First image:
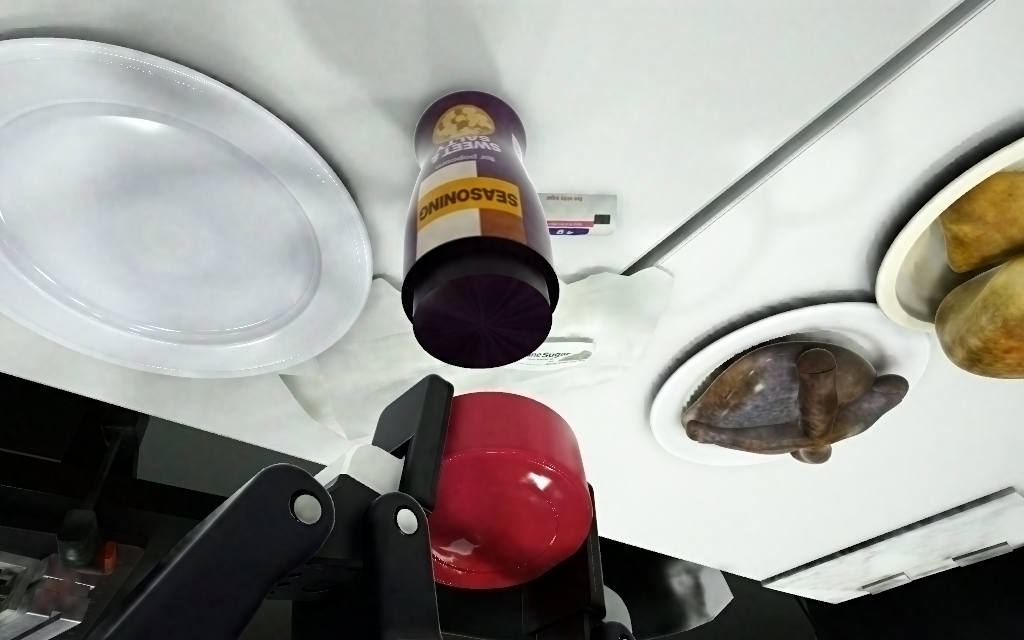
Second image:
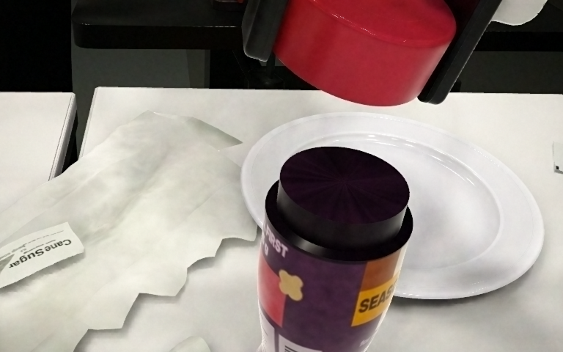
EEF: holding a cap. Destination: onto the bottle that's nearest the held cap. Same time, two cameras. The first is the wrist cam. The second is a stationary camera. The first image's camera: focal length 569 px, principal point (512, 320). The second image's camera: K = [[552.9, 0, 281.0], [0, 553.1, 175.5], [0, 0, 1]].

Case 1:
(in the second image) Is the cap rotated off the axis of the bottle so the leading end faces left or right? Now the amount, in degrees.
14° left
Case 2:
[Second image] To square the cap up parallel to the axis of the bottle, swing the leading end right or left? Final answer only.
Right
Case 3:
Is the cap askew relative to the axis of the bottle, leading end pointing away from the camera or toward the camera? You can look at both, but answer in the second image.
Away
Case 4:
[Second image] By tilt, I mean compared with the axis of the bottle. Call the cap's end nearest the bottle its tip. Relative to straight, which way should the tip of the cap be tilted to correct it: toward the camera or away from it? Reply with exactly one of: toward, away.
toward
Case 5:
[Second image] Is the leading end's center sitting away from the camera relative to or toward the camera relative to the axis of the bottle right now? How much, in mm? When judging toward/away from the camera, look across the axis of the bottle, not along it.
5.9 mm away
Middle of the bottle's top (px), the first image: (483, 325)
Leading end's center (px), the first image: (486, 464)
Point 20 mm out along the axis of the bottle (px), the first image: (486, 378)
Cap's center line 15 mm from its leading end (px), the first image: (488, 510)
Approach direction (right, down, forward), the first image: [-0.09, -0.73, 0.68]
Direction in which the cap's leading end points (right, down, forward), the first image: [-0.07, -0.52, 0.85]
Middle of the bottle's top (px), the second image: (344, 181)
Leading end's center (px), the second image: (345, 50)
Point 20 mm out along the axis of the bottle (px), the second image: (355, 128)
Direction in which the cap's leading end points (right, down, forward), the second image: [-0.31, 0.67, 0.67]
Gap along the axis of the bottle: 41.2 mm
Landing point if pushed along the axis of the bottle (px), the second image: (324, 167)
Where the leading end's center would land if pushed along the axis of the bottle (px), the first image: (479, 345)
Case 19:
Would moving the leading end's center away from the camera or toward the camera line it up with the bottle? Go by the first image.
Toward
